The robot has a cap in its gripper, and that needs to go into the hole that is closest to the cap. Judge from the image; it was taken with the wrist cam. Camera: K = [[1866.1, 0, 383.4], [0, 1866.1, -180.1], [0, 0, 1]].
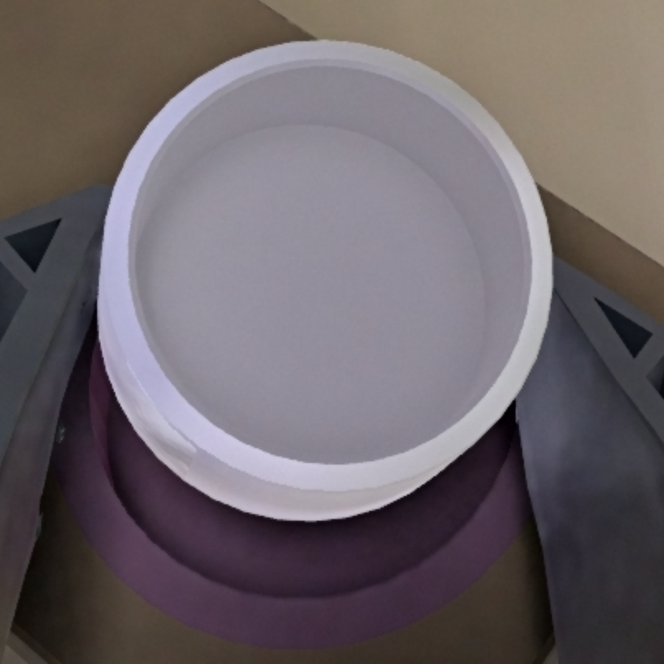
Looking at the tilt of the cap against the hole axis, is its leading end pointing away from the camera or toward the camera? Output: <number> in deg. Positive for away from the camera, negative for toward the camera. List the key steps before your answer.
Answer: Leading end at (304, 305)
10 mm back along its center line: (324, 268)
If it were straight, that would be at (296, 244)
The difference has a component of 26.6 px toward the camera
At about 15.1 px/mm, that's 26.6 / 15.1 = 1.8 mm
Its rear end leans asin(1.8 / 10) = 10° that way, so its leading end points away from the camera
=> 10

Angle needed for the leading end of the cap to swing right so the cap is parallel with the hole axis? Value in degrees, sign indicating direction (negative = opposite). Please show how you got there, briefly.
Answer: Leading end at (304, 305)
10 mm back along its center line: (324, 268)
If it were straight, that would be at (296, 244)
The difference has a component of 23.8 px right
At about 16.08 px/mm, that's 23.8 / 16.08 = 1.5 mm
Its rear end leans asin(1.5 / 10) = 9° that way, so its leading end points left
=> 9

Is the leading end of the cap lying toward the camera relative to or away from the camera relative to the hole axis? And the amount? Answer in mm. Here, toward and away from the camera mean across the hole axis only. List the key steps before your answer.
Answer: Leading end at (304, 305), hole at (305, 371)
Gap along the axis ≈ 6.2 mm
Pushed straight in, it lands at (309, 338)
Its miss has a component of 31.5 px away from the camera
Scale that way ≈ 14.06 px/mm
Offset = 31.5 / 14.06 = 2.2 mm
=> Away, 2.2 mm

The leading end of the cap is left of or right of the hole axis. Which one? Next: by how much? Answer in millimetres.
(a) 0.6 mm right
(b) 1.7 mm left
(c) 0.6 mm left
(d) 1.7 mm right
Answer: a
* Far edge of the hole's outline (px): (276, 175)
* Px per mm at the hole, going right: 14.6
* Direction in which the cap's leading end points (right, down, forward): [-0.16, 0.46, 0.88]
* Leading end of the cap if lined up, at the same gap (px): (300, 338)
